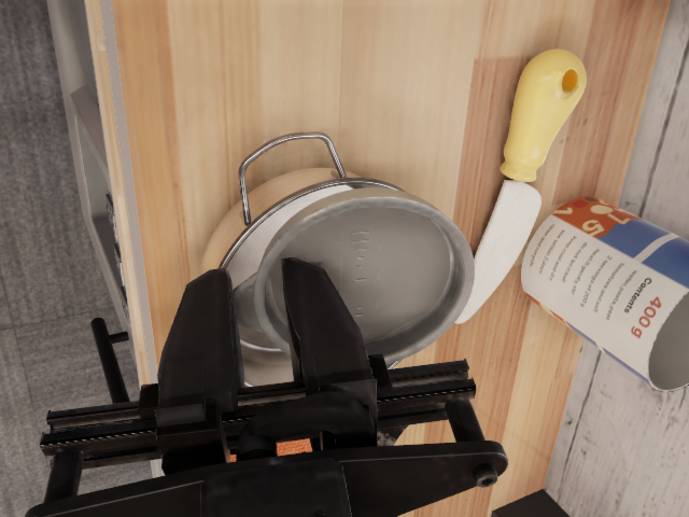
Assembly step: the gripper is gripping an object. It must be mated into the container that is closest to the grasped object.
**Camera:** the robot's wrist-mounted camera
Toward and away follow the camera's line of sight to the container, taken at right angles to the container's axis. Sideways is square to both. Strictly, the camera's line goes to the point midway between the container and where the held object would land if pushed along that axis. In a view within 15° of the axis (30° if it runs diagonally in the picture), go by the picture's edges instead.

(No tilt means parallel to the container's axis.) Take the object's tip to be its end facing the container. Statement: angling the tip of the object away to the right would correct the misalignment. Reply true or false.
false

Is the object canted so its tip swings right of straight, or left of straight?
Right

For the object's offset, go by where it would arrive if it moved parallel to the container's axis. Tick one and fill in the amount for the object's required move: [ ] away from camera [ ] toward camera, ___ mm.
Away from camera, 32 mm

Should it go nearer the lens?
No

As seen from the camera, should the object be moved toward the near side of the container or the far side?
far
